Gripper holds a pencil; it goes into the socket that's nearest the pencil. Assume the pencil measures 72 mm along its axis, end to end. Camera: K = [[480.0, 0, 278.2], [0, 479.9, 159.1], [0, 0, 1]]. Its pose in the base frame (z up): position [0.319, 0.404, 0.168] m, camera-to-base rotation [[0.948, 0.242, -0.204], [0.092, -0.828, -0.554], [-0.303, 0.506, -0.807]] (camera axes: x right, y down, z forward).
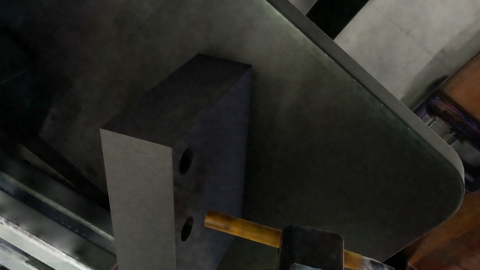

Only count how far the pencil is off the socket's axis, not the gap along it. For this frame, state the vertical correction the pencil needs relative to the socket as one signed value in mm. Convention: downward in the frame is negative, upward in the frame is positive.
-6.1 mm
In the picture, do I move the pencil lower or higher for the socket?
Move it lower in the picture.
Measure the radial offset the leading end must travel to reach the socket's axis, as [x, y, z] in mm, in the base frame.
[0.0, -6.5, 2.1]
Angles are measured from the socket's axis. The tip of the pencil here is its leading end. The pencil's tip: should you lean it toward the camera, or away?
away
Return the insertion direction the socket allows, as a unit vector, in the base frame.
[-1.00, 0.01, 0.00]
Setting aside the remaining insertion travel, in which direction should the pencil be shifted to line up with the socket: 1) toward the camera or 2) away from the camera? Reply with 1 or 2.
2
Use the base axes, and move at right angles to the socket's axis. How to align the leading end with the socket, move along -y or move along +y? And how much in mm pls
-y, 6.5 mm
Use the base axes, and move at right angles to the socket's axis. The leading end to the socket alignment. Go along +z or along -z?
+z
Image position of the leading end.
[205, 217]
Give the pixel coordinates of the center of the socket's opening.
[187, 228]
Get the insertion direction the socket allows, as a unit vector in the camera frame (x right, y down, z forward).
[-0.95, -0.25, 0.20]
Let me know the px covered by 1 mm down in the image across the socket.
2.7
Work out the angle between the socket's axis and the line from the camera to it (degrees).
70°
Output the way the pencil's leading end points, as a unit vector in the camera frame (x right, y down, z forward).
[-0.96, -0.27, 0.08]
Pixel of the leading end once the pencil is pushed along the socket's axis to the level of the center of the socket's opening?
[189, 212]
